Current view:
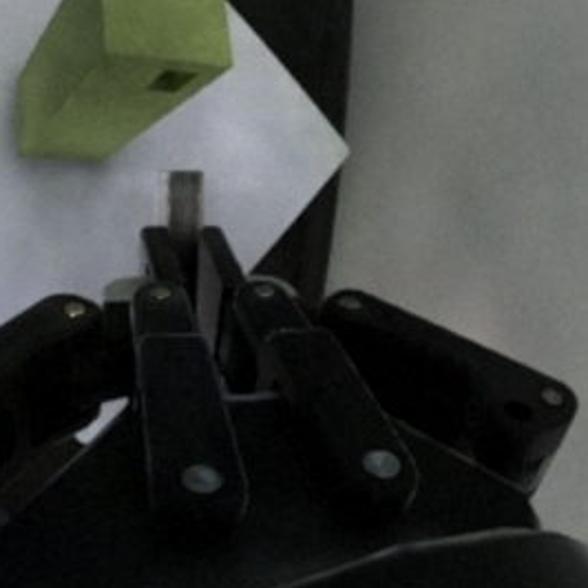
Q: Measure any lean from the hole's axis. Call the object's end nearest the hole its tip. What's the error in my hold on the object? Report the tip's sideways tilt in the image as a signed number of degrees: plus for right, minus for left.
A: 4.7°
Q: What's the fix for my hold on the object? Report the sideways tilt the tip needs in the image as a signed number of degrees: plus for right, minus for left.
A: -4.7°
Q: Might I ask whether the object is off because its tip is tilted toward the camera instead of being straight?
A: Yes
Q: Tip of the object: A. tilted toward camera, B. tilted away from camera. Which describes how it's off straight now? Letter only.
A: A
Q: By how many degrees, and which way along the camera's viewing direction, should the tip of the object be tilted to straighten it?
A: 10.4° away from the camera
